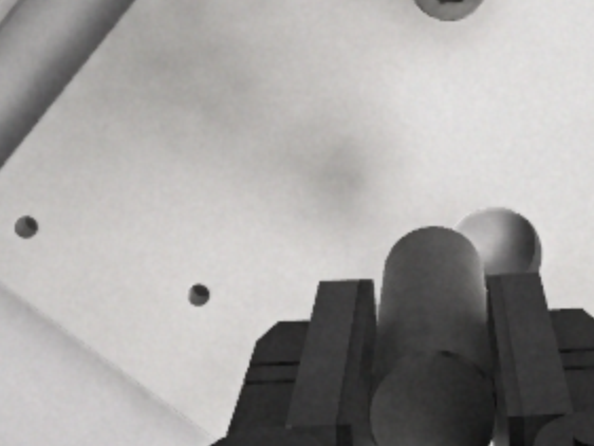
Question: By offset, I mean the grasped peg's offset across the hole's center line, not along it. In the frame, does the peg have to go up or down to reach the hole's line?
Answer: It has to go down in the frame.
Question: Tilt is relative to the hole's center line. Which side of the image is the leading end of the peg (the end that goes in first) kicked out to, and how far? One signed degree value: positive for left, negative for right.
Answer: -2°
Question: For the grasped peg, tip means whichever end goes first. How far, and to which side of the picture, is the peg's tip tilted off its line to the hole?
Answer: 2° to the right
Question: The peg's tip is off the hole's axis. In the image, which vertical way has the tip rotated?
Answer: Up
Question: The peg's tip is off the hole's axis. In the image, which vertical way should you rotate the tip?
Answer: Down
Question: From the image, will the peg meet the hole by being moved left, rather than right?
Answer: No
